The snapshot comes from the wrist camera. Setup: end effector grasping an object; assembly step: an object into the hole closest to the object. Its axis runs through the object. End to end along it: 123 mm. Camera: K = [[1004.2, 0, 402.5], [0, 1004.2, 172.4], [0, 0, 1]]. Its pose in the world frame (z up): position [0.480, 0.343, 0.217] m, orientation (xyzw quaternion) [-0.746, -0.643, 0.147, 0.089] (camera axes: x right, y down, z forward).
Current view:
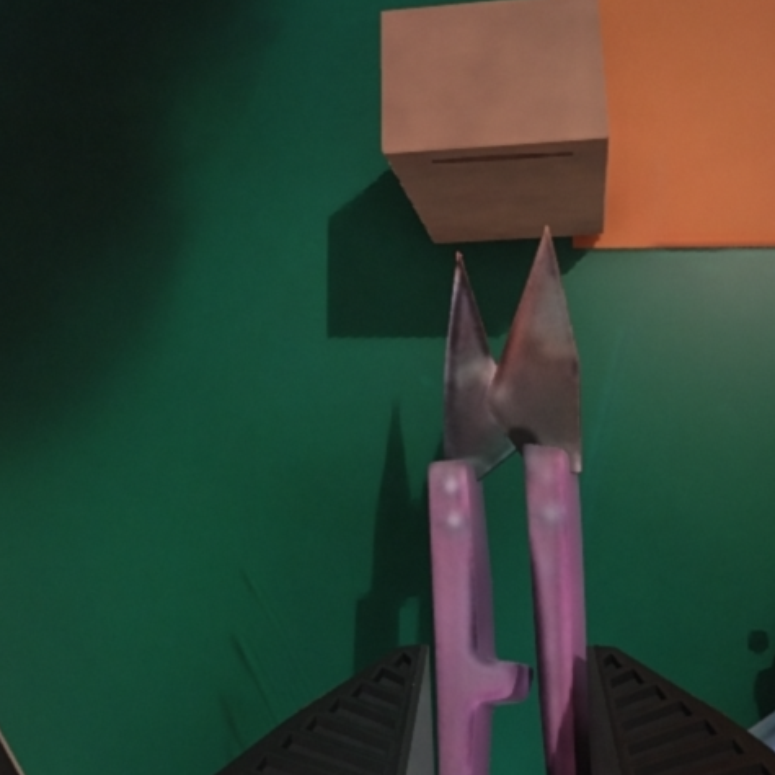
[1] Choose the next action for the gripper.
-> Tilt the object's back end 13 deg further from the camera, pivoting on its leading end. Shift the object 1 mm to the right. Then push it straight in.
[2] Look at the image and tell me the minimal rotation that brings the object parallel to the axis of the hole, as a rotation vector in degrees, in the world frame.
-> [2, 13, 0]
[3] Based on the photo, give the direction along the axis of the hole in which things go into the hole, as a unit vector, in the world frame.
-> [-0.99, 0.12, 0.00]
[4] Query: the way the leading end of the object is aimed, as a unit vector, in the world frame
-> [-0.97, 0.11, -0.23]
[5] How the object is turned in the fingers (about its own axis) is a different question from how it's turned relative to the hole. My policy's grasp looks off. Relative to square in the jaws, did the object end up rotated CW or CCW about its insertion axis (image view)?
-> CCW
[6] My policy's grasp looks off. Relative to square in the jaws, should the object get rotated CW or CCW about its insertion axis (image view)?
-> CW
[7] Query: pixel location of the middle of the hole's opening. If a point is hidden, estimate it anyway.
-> [501, 157]
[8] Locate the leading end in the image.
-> [502, 239]
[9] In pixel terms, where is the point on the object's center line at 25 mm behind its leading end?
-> [508, 360]
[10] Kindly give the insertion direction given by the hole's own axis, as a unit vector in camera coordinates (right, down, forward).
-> [-0.01, -0.95, 0.32]
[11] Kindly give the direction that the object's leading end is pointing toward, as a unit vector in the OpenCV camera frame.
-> [0.01, -0.85, 0.53]
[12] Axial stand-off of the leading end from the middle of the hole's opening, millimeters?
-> 17 mm
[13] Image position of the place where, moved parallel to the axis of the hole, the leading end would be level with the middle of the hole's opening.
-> [498, 157]
